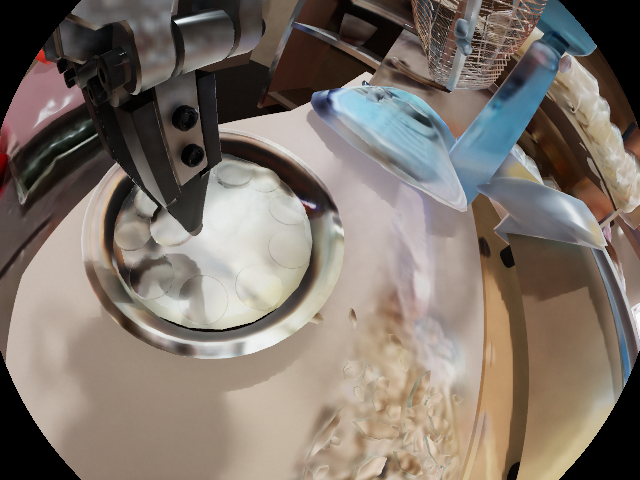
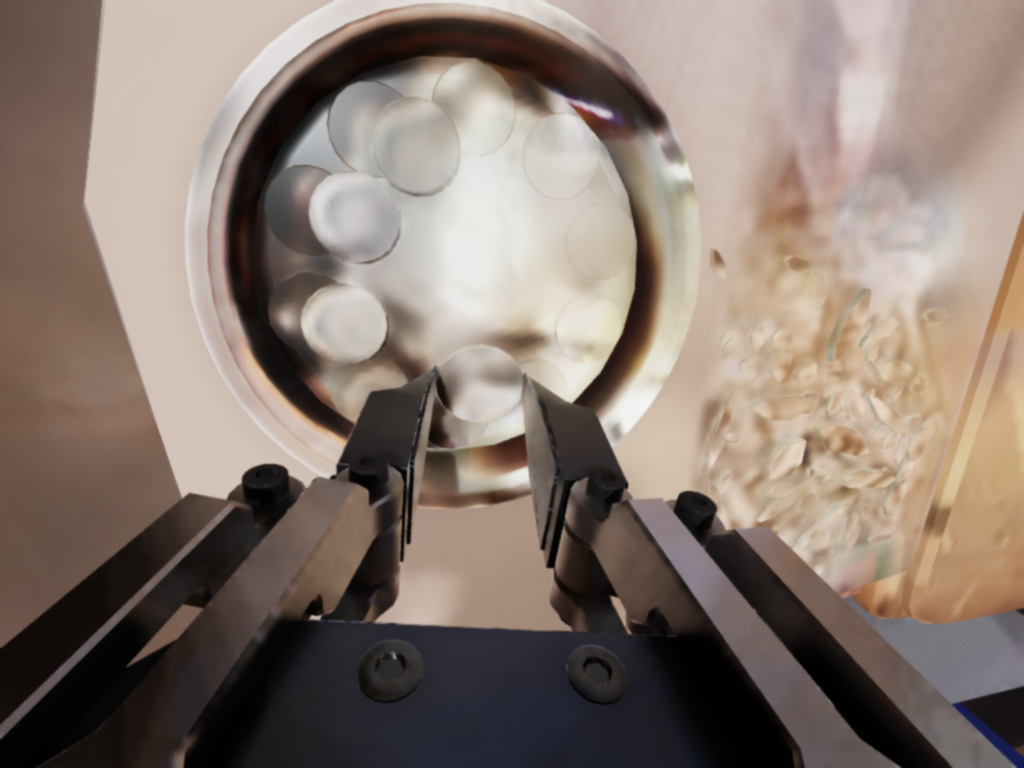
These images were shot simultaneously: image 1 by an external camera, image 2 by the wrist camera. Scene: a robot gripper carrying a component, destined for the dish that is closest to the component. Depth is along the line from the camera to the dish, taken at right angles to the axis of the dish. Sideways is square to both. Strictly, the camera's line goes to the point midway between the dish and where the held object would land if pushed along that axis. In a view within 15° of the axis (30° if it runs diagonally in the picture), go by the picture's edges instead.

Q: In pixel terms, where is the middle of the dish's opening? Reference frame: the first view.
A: [214, 205]

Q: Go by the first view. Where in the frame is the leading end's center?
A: [176, 220]

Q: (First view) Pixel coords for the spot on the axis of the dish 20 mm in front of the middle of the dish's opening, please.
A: [216, 177]

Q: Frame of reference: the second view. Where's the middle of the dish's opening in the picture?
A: [473, 284]

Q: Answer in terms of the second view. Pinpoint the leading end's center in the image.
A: [479, 383]

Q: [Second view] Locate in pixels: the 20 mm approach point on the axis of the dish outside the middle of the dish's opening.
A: [485, 293]

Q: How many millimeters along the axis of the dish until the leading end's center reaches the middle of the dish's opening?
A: 13.6 mm

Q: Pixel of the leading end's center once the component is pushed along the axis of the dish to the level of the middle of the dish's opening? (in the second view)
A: [472, 370]

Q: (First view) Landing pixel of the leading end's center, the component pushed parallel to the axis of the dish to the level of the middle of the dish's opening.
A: [179, 237]

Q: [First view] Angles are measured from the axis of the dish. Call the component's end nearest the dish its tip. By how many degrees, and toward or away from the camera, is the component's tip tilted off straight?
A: 3 degrees, away from the camera.

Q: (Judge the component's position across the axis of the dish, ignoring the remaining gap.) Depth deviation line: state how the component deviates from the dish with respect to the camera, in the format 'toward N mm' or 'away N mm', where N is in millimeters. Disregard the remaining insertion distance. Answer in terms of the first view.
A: toward 18.2 mm

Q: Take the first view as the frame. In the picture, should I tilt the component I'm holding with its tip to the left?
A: Yes

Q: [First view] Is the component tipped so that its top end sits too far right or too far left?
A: left
